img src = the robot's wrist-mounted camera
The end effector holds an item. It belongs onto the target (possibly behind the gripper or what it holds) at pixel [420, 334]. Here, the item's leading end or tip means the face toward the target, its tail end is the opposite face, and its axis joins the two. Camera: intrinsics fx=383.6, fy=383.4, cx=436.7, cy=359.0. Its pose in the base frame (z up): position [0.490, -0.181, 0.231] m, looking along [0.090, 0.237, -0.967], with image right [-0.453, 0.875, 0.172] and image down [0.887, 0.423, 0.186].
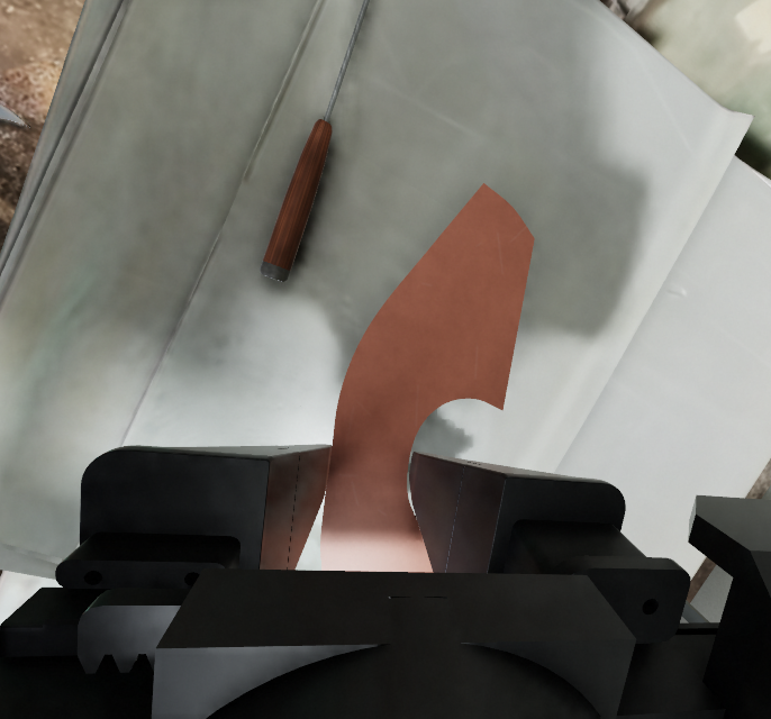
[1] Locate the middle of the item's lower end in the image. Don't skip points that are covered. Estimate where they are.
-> (423, 423)

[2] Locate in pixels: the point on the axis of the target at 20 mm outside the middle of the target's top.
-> (426, 339)

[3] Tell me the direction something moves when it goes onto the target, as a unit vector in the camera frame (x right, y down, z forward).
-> [-0.17, -0.19, 0.97]

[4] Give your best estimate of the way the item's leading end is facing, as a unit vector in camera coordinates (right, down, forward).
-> [-0.19, -0.05, 0.98]

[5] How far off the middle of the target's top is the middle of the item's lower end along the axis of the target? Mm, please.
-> Hard to tell from nearly end-on: probably 36 to 57 mm. A side view would settle it.

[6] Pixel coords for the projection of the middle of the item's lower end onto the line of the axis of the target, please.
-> (439, 351)

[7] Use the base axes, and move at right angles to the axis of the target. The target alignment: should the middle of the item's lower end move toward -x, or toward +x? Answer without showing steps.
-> -x

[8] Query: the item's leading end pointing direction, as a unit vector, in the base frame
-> [0.13, 0.04, -0.99]

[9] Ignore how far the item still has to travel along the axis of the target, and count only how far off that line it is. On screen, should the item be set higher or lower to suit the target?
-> higher

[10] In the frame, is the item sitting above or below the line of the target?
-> Below

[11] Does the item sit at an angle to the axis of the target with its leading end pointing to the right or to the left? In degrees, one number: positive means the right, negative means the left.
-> -1

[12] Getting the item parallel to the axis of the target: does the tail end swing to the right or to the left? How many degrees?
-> Left, 1 degree

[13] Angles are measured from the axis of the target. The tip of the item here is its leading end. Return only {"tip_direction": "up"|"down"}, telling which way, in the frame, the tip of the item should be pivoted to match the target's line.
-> {"tip_direction": "up"}

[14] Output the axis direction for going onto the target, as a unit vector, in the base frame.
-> [0.00, 0.00, -1.00]
